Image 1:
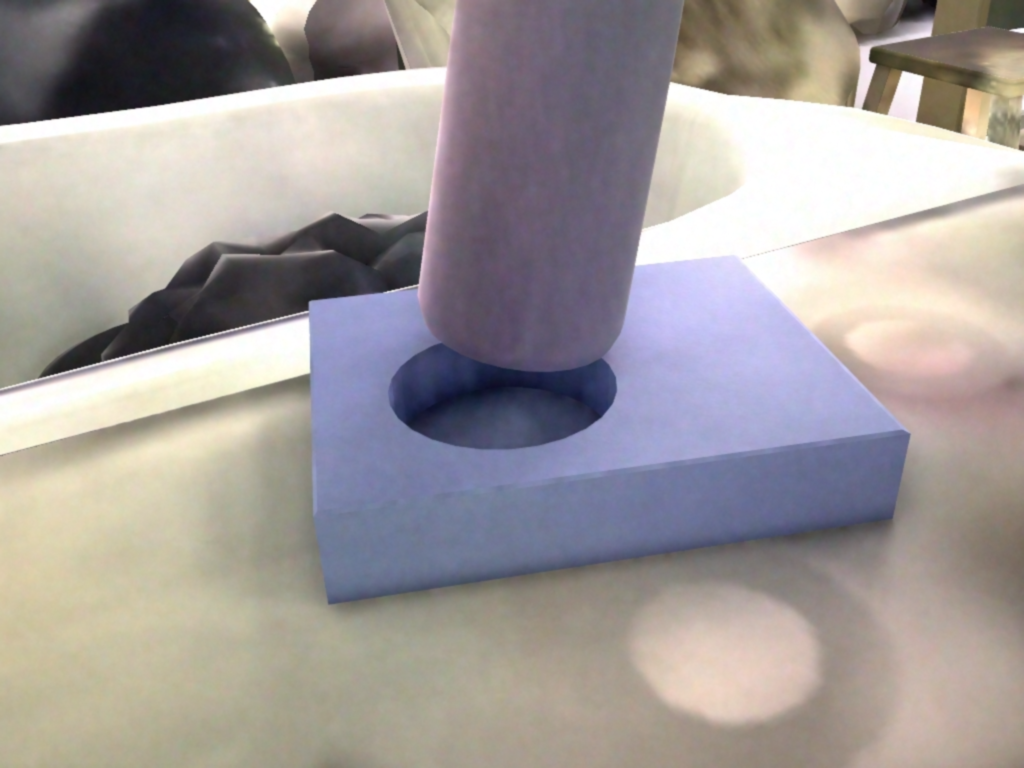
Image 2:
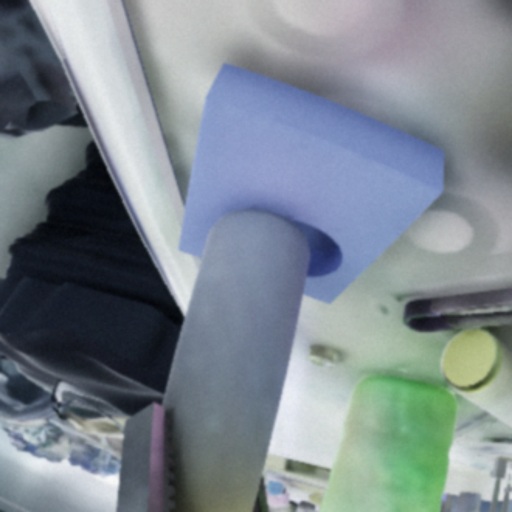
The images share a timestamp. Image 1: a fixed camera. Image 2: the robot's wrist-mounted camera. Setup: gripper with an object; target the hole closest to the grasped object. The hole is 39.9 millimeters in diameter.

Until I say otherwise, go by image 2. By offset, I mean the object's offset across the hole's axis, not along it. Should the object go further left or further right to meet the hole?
right
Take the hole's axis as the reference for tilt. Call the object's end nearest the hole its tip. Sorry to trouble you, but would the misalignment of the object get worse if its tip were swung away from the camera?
Yes
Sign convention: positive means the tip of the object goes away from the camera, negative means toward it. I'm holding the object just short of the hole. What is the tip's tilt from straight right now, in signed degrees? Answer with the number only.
9
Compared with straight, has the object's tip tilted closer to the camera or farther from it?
Farther from the camera.
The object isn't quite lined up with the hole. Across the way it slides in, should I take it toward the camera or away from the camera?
away
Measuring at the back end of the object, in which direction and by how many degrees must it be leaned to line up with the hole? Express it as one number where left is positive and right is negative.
+3°
